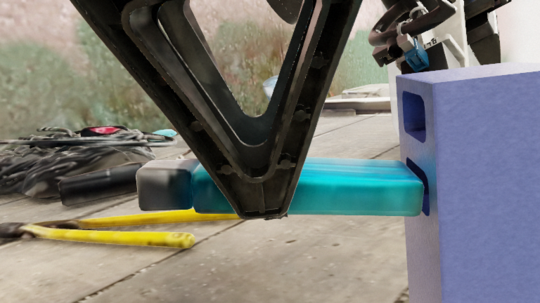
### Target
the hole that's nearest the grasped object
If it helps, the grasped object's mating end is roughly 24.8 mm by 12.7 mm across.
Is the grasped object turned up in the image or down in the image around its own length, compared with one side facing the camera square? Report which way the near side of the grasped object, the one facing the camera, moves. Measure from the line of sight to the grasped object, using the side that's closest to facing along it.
Down
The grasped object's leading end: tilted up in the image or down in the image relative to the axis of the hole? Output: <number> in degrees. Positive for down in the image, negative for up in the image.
6
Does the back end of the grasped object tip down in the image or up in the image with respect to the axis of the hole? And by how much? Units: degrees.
Up, 6°
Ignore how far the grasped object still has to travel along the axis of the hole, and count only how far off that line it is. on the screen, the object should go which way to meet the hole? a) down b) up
b
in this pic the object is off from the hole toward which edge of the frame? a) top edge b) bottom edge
b
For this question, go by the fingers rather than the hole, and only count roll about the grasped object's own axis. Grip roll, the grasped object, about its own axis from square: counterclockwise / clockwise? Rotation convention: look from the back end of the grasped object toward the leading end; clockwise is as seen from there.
Counterclockwise
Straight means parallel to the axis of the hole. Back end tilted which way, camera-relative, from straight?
Toward the camera.
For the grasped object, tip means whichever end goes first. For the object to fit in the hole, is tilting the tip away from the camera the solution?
No
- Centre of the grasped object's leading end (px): (414, 187)
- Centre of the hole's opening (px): (416, 185)
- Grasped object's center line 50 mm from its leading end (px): (250, 185)
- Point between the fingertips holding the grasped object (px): (262, 189)
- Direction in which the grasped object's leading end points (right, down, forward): [1.00, 0.01, 0.01]
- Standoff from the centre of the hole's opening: 1.1 mm
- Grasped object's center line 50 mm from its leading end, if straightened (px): (252, 203)
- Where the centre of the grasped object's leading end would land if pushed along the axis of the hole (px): (418, 187)
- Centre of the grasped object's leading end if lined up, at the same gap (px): (413, 185)
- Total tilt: 9°
